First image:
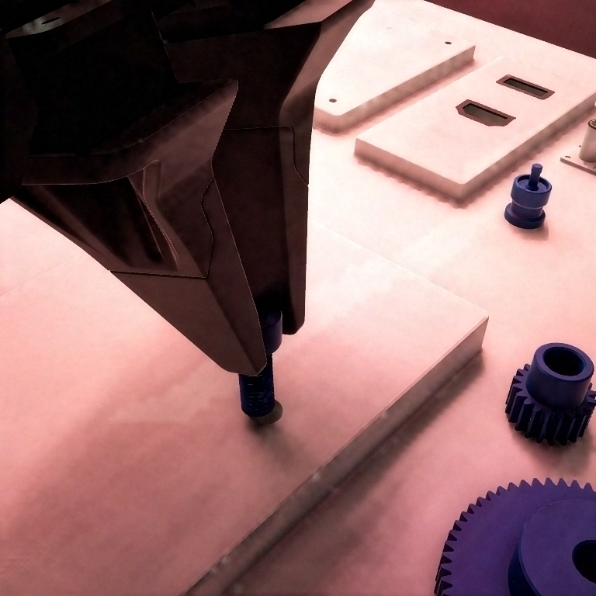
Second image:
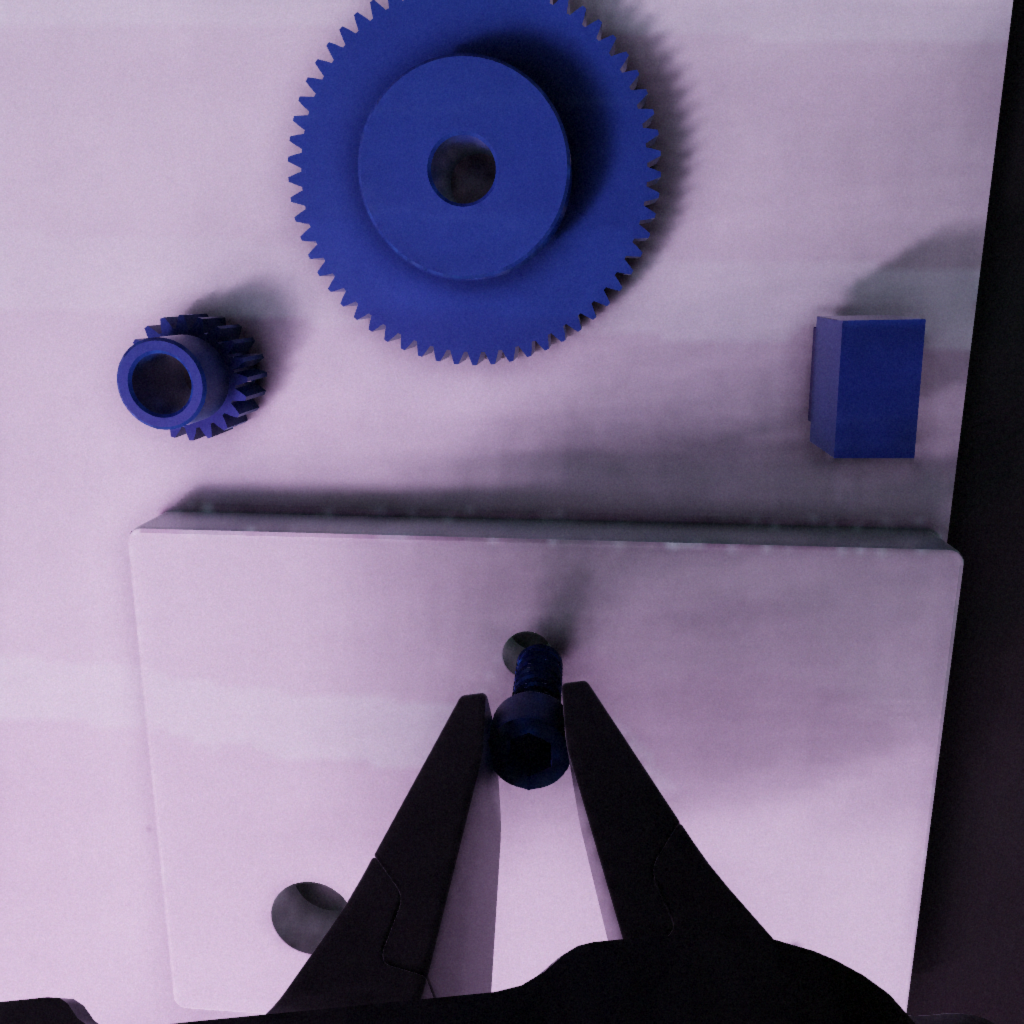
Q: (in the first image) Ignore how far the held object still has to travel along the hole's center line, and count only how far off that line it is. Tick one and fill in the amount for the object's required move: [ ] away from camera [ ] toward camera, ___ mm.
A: Away from camera, 1.7 mm
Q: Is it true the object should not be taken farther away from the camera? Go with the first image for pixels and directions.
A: No
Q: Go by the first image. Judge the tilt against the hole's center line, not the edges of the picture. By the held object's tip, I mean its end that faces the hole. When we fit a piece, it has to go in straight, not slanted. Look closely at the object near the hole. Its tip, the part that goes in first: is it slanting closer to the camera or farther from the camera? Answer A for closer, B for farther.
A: A
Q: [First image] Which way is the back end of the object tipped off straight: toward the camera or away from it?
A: The back end is tipped away from the camera.
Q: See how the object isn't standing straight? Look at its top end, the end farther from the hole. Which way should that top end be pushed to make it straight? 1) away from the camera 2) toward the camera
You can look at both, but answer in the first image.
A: 2
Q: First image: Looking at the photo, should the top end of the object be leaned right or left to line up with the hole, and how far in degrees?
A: Right, 3.9°
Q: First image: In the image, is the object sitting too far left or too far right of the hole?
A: Left
